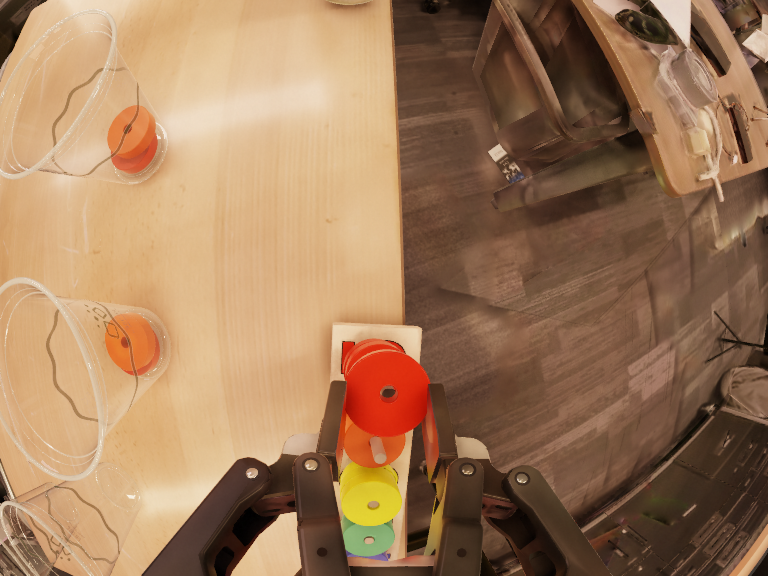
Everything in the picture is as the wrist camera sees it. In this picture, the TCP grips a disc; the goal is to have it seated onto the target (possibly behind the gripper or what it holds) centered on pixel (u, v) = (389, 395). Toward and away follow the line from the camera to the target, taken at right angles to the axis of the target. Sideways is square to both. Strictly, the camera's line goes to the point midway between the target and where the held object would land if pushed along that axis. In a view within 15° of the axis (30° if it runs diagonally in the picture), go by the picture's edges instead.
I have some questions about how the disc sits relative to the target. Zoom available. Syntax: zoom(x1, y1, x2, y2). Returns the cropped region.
zoom(310, 300, 450, 440)
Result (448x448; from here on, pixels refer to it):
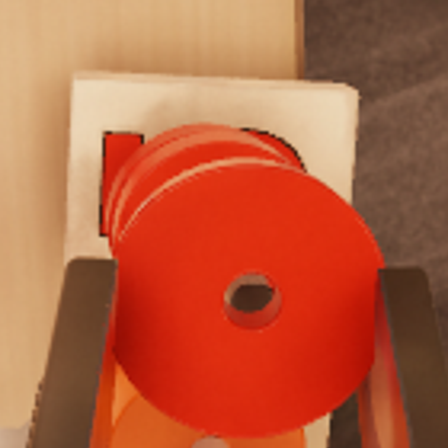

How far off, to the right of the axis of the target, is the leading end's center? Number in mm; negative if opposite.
-0.3

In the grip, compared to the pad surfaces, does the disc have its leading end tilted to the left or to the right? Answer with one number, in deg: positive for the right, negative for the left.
0.4

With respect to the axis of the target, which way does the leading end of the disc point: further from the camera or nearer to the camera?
further

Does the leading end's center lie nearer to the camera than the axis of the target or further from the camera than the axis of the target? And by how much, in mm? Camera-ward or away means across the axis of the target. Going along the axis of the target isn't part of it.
5.8 mm nearer

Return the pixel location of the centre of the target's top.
x=252, y=304

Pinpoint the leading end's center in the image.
x=244, y=290

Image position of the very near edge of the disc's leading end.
x=190, y=168

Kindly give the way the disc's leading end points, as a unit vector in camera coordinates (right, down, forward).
[-0.04, 0.10, 0.99]

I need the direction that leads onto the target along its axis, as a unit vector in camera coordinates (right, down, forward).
[-0.14, -0.03, 0.99]

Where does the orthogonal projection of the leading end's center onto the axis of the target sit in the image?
x=262, y=324

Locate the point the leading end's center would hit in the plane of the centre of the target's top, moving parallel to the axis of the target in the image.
x=236, y=271

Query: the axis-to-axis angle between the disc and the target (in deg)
9.4
